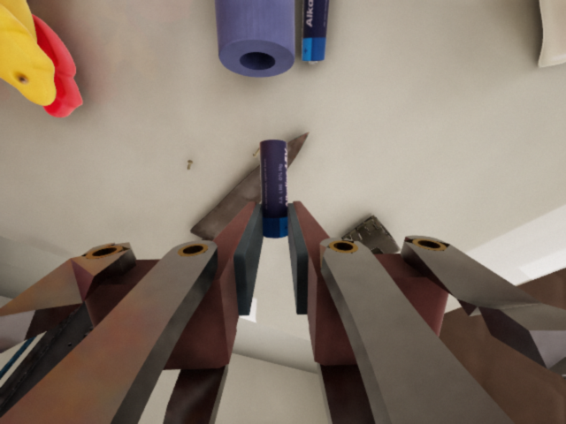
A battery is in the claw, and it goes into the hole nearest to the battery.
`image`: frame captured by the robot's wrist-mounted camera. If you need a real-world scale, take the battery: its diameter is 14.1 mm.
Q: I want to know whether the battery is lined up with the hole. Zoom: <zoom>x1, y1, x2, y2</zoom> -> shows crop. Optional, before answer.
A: <zoom>120, 30, 400, 310</zoom>
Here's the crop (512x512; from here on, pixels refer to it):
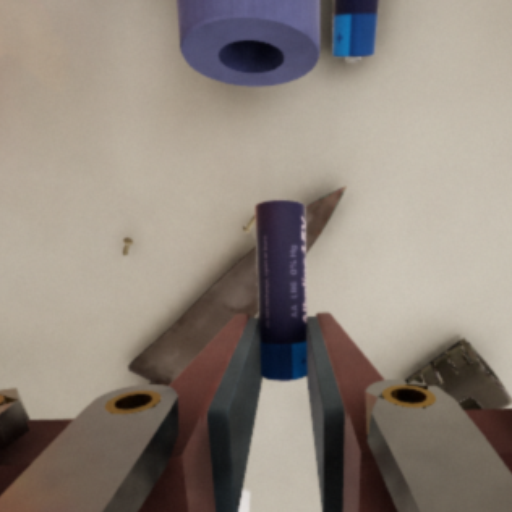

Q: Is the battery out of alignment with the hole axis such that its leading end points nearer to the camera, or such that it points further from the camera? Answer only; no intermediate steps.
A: Further

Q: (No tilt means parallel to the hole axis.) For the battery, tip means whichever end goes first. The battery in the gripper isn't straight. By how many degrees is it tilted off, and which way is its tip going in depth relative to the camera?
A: 5°, tip away from the camera

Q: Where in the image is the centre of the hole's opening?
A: (251, 58)

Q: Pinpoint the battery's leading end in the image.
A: (280, 204)

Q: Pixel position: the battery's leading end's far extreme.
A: (279, 209)

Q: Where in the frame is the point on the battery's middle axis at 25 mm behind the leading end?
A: (282, 294)

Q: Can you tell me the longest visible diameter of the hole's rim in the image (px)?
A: 66 px

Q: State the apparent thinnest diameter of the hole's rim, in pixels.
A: 33 px

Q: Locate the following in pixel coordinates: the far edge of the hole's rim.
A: (253, 73)

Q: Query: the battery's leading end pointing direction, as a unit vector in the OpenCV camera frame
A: [-0.02, -0.99, -0.13]

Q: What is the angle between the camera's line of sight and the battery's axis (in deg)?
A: 79°

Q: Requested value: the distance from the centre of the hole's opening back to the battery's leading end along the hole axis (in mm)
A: 35.5 mm

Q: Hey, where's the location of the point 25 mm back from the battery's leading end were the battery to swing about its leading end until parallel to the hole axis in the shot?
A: (282, 294)

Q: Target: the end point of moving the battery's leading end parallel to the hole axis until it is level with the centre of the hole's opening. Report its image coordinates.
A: (276, 61)
